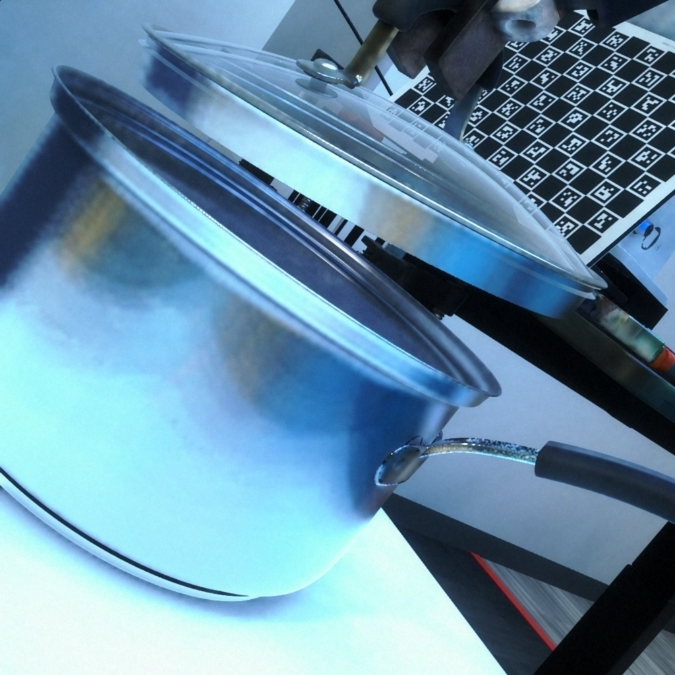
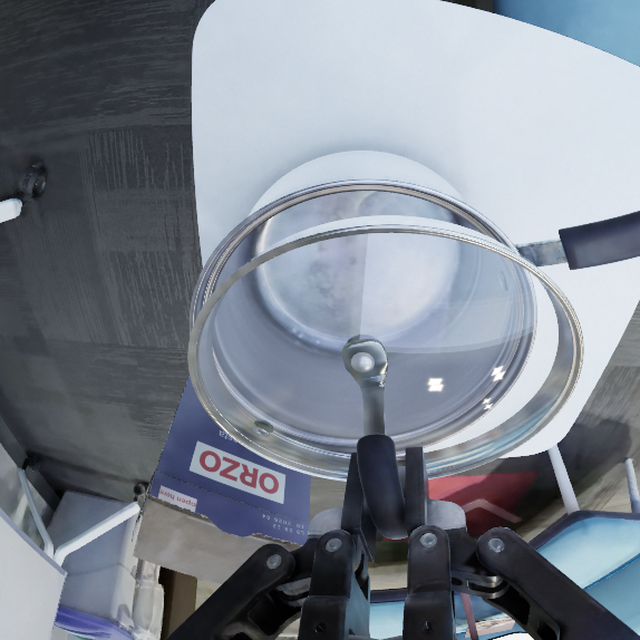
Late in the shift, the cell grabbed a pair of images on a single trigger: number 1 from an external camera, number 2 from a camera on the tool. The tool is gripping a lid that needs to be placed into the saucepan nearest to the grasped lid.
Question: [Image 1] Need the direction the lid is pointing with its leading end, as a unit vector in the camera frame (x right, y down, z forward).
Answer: [-0.48, 0.85, 0.23]
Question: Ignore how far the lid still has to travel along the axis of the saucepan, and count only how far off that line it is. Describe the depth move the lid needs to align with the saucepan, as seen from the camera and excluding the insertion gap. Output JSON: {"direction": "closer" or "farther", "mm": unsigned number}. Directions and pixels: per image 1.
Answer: {"direction": "farther", "mm": 1}
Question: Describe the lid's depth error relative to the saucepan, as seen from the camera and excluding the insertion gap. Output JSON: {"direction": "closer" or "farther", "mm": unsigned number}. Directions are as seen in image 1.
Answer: {"direction": "closer", "mm": 1}
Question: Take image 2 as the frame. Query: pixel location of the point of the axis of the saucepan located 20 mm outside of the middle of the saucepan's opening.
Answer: [366, 382]
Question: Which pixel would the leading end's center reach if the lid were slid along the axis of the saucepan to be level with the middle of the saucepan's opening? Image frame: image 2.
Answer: [383, 341]
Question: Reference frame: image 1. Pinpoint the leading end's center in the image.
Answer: [357, 194]
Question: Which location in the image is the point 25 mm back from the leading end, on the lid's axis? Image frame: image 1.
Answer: [394, 126]
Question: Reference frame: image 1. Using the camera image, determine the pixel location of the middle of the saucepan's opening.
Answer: [288, 228]
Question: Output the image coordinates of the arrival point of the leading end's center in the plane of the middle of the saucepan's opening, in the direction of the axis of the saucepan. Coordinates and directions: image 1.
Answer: [316, 250]
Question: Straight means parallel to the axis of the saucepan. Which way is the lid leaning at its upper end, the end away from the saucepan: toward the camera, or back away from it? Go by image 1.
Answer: Toward the camera
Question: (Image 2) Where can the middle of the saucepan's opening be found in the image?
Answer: [365, 354]
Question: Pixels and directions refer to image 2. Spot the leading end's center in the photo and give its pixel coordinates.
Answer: [386, 373]
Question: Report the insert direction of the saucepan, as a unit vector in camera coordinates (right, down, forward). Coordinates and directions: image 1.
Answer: [-0.59, 0.79, 0.17]
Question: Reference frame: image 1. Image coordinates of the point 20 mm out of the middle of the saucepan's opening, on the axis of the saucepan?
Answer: [323, 179]
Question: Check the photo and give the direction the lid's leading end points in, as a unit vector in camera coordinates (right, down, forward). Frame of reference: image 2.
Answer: [-0.04, -0.71, 0.71]
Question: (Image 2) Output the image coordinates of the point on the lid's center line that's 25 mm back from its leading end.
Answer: [388, 421]
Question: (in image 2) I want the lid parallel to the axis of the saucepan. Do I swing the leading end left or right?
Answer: Left
